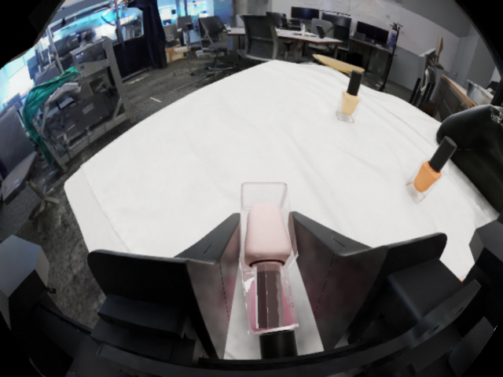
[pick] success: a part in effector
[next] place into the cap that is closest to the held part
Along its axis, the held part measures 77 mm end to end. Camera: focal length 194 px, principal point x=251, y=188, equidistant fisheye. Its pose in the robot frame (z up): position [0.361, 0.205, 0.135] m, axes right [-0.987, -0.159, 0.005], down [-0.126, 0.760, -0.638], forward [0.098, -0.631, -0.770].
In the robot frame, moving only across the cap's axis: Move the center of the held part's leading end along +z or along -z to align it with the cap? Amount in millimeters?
Can't tell exactly from this view: probably between 8.0 mm -z and 7.0 mm +z. I'd look again from closer, or from another side.
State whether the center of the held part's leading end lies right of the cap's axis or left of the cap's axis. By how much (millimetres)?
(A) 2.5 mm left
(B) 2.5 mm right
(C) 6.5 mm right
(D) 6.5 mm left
A
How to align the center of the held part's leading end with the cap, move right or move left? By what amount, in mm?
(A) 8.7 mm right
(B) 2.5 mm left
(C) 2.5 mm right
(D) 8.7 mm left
C
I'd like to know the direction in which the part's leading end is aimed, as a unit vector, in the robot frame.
[-0.18, 0.98, -0.01]
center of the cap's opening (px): x=276, y=332
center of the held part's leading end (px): x=270, y=327
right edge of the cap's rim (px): x=291, y=329
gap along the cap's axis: 2.5 mm
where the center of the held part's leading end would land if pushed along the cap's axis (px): x=270, y=332
